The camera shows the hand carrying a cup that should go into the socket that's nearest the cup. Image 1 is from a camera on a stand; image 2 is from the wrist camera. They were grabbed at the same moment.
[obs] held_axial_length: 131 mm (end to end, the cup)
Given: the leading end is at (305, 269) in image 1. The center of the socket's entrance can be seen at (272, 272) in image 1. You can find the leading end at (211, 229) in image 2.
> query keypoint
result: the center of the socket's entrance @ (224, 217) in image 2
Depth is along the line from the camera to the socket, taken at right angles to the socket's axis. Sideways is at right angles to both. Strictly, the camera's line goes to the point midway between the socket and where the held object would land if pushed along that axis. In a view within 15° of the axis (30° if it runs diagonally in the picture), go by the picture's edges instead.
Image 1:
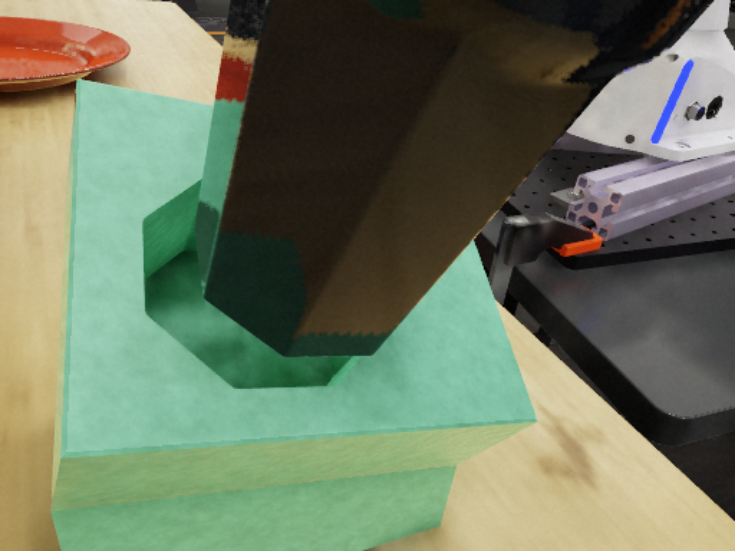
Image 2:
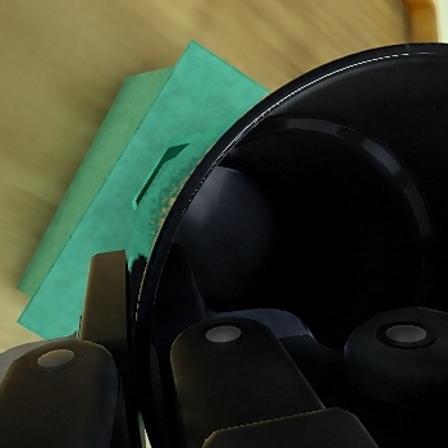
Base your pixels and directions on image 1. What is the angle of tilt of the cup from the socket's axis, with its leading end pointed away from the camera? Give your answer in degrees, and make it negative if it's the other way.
-6

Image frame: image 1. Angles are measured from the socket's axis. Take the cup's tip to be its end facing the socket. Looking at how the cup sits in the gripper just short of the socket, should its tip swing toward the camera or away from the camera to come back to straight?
Its tip should swing 6° away from the camera.

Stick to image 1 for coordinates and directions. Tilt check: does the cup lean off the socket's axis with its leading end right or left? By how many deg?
6° right
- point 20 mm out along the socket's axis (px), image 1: (301, 224)
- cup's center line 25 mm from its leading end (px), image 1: (341, 192)
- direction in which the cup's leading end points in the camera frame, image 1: [-0.38, 0.64, 0.67]
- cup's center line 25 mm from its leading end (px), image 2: (229, 239)
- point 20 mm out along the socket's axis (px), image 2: (231, 219)
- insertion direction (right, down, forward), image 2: [-0.06, -0.09, 0.99]
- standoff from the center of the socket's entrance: 6 mm
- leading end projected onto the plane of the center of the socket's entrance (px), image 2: (209, 228)
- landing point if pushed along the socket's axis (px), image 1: (296, 281)
